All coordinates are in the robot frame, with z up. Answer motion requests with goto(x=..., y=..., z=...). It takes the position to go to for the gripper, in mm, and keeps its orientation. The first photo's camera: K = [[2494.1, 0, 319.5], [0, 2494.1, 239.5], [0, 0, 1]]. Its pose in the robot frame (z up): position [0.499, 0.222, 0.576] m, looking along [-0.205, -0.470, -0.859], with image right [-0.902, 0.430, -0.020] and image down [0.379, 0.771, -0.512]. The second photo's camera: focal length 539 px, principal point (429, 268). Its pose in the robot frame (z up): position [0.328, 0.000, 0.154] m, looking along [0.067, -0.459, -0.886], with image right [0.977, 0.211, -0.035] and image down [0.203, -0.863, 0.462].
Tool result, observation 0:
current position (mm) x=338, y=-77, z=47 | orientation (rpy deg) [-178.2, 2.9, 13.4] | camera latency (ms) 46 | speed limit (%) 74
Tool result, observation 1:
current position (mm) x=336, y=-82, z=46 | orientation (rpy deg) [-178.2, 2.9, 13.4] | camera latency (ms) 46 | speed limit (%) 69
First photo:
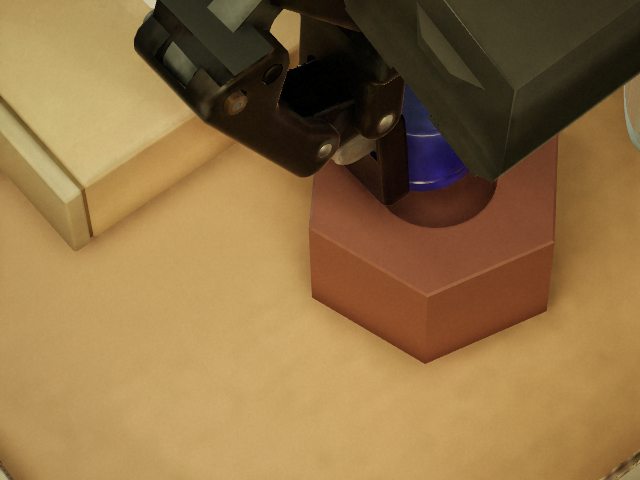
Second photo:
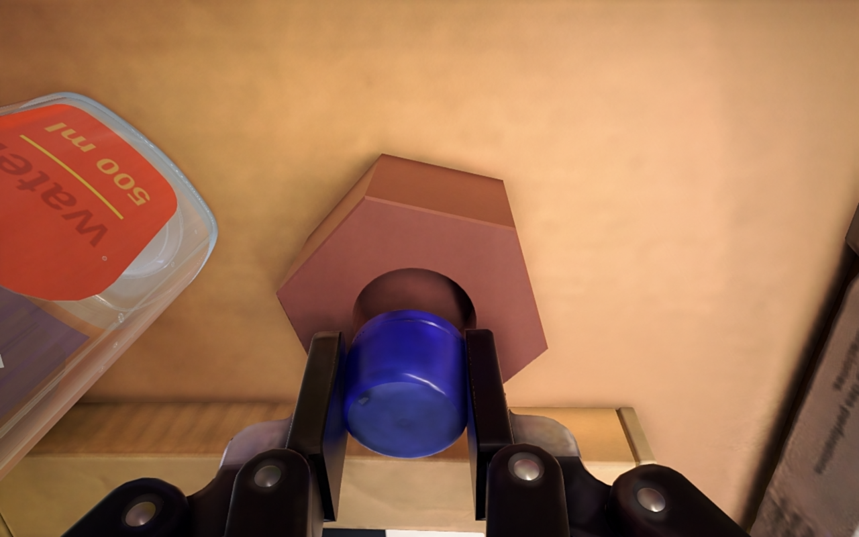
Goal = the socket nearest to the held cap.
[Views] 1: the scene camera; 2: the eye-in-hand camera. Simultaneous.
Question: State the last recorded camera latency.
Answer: 46 ms
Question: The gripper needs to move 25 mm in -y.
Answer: goto(x=336, y=-107, z=46)
